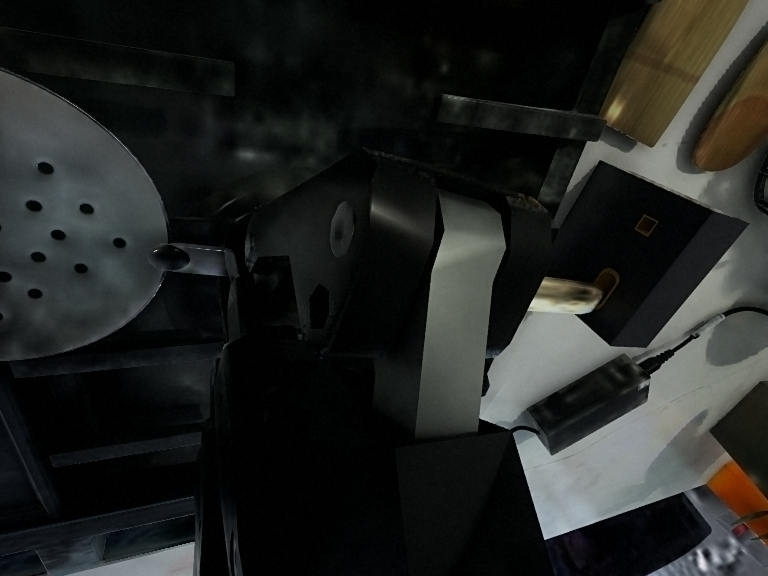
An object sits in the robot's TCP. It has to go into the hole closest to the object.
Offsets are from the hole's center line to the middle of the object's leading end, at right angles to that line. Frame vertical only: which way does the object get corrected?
Toward the top
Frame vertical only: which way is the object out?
Toward the bottom
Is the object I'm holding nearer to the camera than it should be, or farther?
It's farther than it should be.
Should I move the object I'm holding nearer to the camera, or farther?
I should move it nearer.
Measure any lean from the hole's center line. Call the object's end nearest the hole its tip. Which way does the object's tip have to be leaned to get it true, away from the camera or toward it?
Toward
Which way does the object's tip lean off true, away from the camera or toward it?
Away
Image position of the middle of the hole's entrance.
[601, 289]
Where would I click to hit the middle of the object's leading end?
[594, 299]
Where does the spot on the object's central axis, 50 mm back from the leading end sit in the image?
[537, 293]
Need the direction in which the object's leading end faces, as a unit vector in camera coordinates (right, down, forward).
[0.86, 0.08, 0.51]
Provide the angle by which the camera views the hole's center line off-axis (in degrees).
35°
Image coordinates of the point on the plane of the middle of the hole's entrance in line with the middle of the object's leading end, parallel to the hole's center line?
[595, 299]
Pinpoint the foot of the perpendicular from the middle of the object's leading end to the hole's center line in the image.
[600, 288]
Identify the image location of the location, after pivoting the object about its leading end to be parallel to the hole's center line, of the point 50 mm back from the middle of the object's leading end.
[533, 292]
